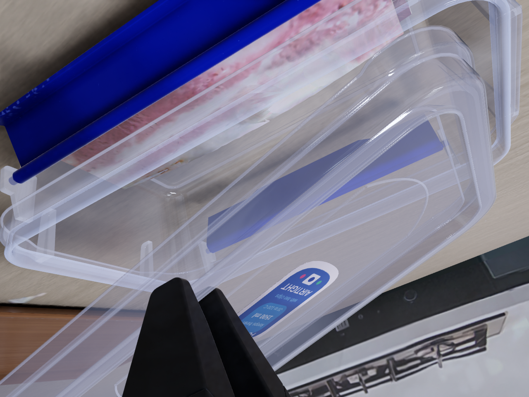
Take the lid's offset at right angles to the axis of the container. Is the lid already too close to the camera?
No
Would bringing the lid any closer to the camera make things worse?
No
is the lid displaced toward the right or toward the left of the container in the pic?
toward the left
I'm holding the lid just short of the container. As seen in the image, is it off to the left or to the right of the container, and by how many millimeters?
To the left, 14.3 mm
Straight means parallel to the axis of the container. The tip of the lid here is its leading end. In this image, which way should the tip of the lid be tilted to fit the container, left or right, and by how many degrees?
Right, 15 degrees
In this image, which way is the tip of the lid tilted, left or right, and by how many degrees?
Left, 15 degrees
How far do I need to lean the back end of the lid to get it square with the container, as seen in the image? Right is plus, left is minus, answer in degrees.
-15°
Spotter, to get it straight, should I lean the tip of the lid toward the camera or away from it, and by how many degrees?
Toward the camera, 6°
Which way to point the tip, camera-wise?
Toward the camera.
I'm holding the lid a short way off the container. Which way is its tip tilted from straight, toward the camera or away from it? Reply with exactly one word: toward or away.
away
